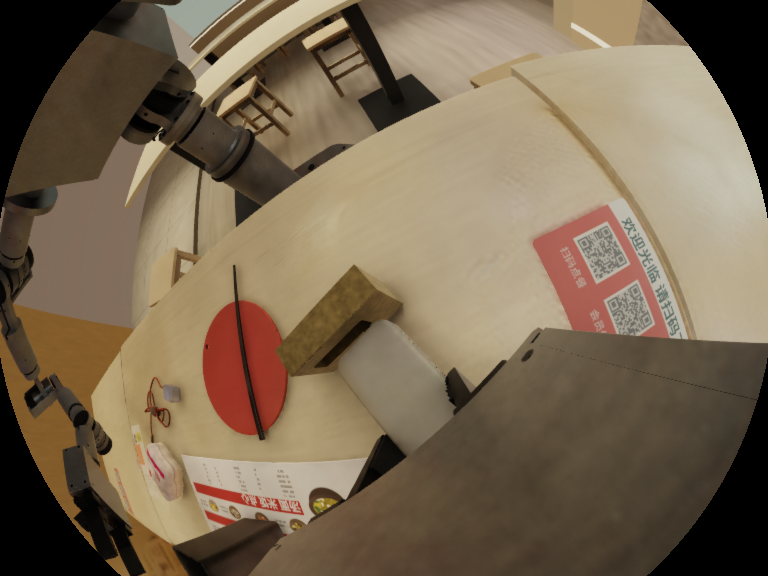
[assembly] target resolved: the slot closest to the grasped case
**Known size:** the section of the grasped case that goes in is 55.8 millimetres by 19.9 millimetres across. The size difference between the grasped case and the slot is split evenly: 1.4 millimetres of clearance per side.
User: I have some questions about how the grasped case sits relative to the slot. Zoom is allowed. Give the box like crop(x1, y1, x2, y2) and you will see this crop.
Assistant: crop(300, 190, 540, 430)
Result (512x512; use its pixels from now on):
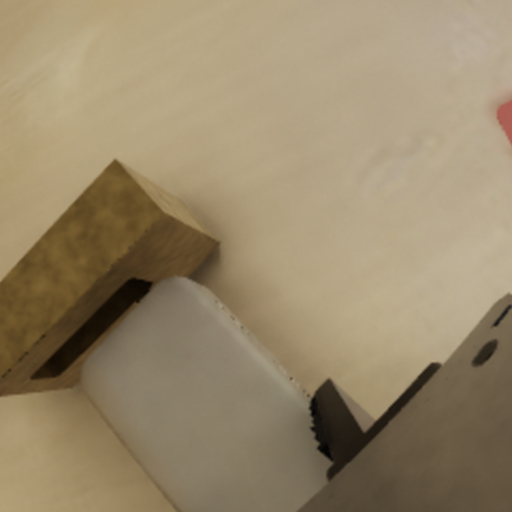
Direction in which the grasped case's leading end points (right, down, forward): [-0.62, -0.61, 0.50]
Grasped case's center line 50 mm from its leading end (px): (222, 428)
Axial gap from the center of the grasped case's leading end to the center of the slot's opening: 12 mm
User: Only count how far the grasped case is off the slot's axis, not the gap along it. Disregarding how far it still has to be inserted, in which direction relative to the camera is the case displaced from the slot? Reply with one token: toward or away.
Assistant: toward
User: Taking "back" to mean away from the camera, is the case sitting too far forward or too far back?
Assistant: too far forward
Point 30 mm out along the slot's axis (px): (138, 392)
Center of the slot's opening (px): (90, 331)
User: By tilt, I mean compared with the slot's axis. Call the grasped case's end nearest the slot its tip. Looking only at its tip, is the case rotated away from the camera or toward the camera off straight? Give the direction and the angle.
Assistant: Away from the camera, 7°
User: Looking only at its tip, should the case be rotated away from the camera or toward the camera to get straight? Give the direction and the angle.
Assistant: Toward the camera, 7°
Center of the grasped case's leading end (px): (132, 323)
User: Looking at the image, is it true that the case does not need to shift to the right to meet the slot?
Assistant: Yes
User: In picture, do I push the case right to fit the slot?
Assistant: No
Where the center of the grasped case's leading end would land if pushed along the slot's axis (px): (112, 300)
